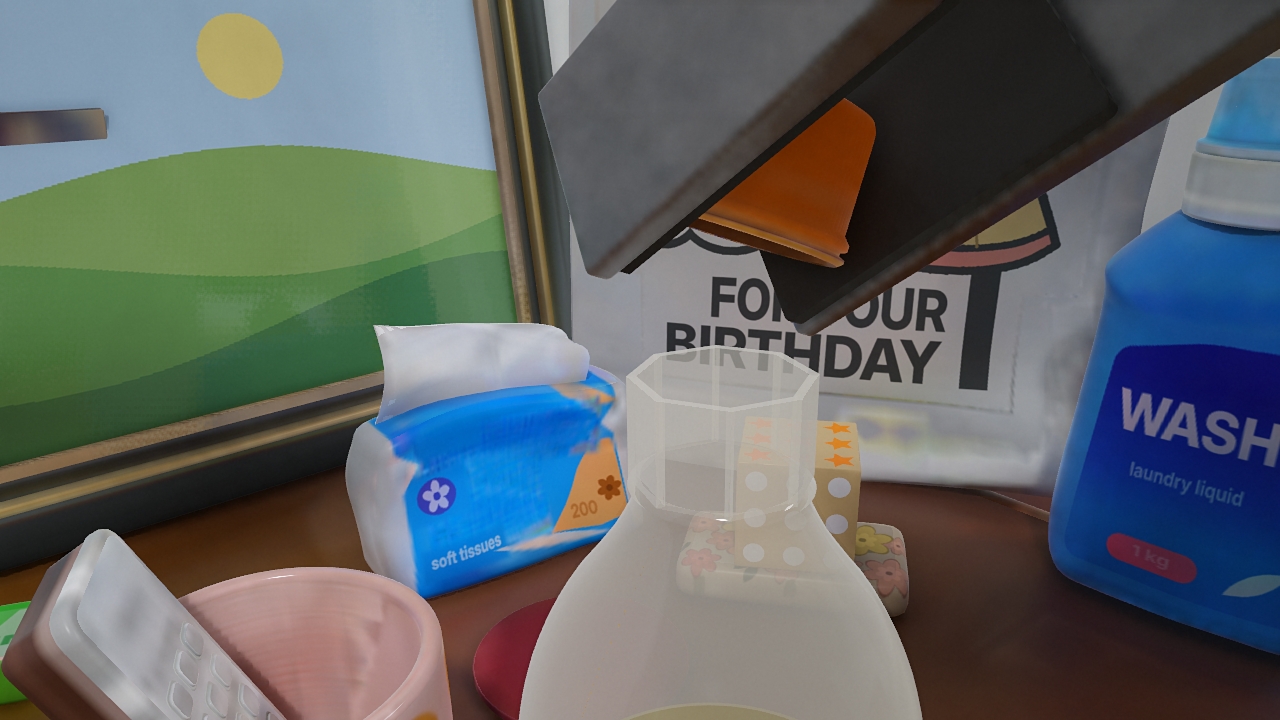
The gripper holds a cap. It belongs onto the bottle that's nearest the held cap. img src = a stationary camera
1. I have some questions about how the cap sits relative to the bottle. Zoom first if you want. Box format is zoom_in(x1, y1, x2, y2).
zoom_in(440, 100, 870, 530)
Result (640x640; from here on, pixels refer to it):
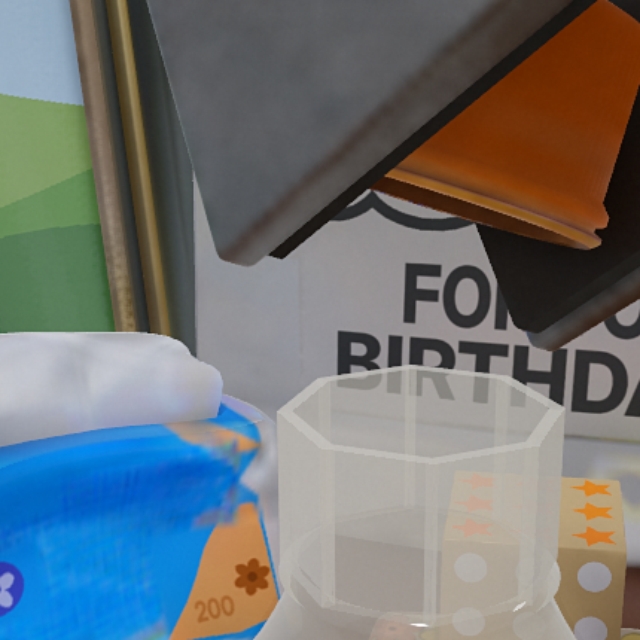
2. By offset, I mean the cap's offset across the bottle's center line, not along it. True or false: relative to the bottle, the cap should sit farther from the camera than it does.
True
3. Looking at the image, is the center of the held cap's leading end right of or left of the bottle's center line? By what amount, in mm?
0.4 mm left
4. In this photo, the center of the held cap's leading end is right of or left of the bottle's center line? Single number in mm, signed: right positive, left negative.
-0.4
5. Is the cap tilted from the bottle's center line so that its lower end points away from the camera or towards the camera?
Towards
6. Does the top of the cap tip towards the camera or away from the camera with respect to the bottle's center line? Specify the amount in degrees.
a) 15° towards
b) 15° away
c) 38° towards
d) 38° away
b
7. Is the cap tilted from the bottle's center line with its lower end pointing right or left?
Left
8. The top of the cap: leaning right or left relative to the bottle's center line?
Right
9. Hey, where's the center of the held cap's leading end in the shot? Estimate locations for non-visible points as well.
(422, 198)
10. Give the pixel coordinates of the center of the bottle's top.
(421, 408)
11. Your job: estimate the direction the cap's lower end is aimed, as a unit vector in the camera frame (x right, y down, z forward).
[-0.30, 0.95, 0.11]
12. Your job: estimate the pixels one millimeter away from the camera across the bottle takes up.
3.5
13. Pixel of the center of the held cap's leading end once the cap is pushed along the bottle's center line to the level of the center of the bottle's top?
(416, 411)
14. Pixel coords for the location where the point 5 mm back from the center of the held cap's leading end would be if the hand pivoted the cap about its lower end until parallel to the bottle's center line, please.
(423, 144)
